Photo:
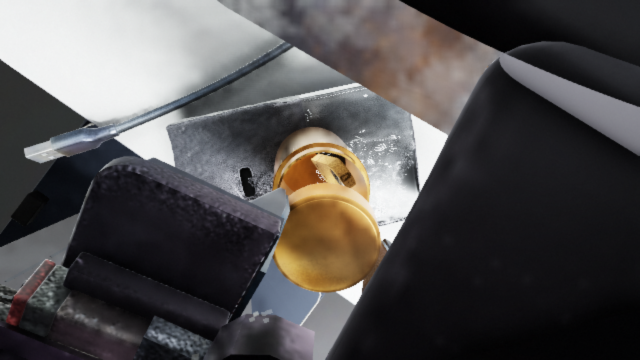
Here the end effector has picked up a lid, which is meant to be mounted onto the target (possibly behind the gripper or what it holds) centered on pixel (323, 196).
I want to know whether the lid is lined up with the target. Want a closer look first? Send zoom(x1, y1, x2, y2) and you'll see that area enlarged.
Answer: zoom(150, 70, 440, 360)
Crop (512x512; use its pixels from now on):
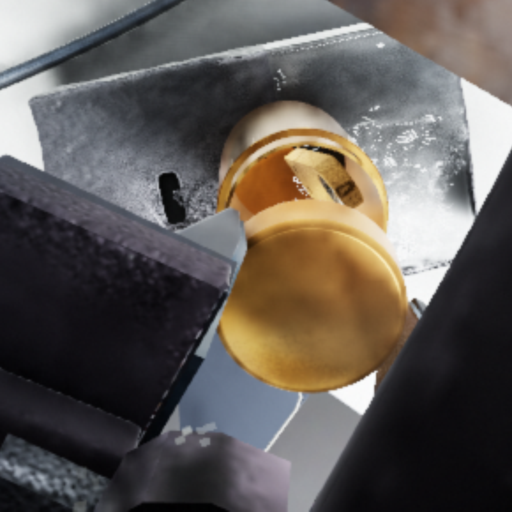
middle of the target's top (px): [306, 223]
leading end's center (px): [309, 284]
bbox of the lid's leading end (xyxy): [217, 198, 402, 364]
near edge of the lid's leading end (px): [282, 202]
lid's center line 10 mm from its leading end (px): [310, 311]
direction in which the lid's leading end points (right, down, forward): [0.00, -0.36, 0.93]
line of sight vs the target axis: 14°
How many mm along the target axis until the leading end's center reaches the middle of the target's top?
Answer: Can't tell exactly from nearly end-on: roughly 3 to 20 mm. A side view would help.
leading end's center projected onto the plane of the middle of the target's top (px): [307, 275]
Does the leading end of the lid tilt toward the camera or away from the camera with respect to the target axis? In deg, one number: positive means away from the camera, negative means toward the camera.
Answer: -8
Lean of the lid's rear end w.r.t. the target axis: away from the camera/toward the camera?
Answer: away
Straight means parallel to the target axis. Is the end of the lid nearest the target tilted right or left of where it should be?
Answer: right
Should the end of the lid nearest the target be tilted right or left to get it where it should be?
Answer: left
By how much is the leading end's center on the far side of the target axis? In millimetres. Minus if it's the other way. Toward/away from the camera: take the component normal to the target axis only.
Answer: 9.7
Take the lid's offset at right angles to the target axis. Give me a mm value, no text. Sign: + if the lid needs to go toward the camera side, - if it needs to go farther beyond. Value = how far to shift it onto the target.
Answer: 9.7
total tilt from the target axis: 10°
